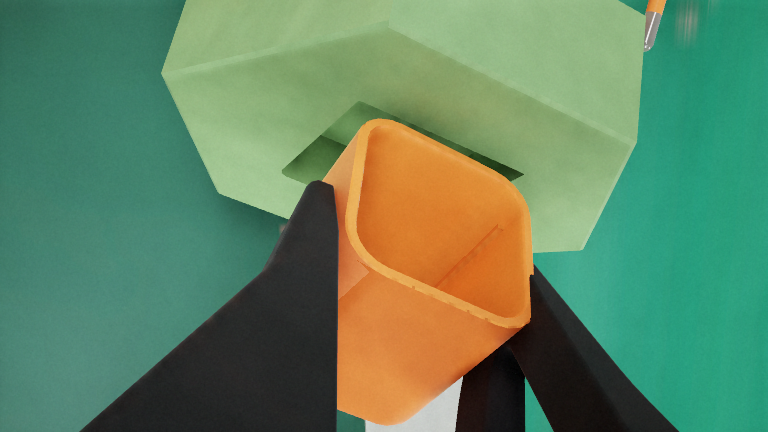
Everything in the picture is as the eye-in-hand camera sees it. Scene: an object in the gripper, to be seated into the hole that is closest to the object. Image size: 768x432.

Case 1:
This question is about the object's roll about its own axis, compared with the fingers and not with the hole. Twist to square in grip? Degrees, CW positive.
-5°
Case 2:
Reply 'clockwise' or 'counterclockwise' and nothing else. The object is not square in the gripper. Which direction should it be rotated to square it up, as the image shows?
counterclockwise
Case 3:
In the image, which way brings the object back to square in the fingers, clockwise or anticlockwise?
anticlockwise
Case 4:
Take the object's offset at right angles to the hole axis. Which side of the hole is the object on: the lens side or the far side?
the lens side
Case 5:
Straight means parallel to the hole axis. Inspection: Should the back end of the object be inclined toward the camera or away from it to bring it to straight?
The back end should be inclined 22° away from the camera.
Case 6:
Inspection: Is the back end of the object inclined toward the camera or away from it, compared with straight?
The back end is inclined 22° toward the camera.
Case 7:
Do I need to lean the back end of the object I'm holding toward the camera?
No.
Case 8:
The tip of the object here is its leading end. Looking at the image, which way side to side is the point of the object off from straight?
Left
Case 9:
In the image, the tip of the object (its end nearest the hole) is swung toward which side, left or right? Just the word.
left
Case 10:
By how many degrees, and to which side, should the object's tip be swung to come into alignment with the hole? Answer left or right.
4 degrees, right
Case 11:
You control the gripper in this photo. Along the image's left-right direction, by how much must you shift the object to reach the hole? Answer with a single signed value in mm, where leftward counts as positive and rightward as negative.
+1.6 mm
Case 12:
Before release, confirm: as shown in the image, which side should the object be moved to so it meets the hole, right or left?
Left
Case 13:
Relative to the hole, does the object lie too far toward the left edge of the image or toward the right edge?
It lies too far toward the right edge.
